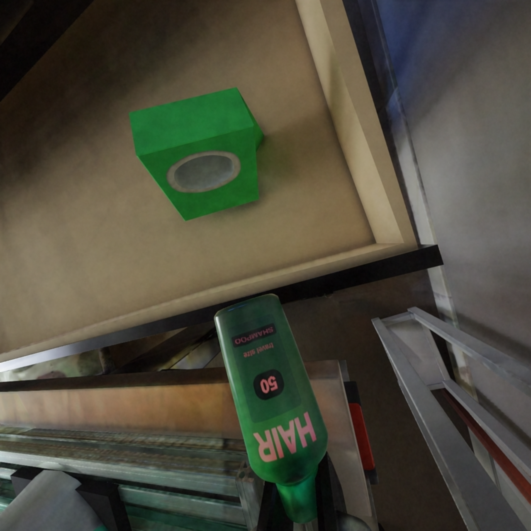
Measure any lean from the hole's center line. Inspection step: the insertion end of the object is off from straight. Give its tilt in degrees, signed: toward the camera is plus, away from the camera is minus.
4°
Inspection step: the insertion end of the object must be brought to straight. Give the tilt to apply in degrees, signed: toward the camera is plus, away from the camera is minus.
-4°
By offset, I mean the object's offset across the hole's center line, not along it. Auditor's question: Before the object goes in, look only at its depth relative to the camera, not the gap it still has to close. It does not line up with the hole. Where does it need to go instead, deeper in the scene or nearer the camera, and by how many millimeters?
Nearer the camera, 3.0 mm
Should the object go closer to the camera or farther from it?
Closer
